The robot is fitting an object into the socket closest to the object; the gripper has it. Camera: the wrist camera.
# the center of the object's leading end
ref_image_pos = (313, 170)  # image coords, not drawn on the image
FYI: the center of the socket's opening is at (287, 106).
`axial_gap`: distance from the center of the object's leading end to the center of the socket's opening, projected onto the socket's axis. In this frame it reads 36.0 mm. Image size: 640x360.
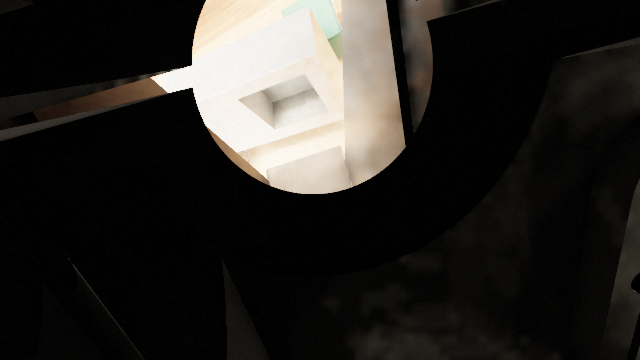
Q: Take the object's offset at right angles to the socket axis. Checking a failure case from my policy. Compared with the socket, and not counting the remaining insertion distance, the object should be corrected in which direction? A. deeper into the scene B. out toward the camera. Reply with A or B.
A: A

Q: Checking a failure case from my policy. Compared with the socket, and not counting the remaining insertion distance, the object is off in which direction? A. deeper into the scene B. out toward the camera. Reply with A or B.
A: B

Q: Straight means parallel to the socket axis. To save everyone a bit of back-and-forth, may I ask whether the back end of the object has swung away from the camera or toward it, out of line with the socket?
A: Toward

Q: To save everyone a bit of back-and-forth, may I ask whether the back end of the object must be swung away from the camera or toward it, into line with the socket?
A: Away

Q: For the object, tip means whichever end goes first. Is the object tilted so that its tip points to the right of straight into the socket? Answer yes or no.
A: no

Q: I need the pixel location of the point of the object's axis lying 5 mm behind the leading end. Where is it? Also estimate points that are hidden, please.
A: (315, 181)

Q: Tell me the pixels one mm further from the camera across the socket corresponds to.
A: 1.2

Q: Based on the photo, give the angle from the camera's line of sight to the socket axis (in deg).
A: 56

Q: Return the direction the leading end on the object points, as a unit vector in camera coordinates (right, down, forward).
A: [-0.20, -0.91, 0.37]

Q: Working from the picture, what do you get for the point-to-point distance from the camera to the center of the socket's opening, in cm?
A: 12.7 cm

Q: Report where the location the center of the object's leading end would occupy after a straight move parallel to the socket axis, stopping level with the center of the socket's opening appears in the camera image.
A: (303, 96)

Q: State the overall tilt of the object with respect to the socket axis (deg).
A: 6
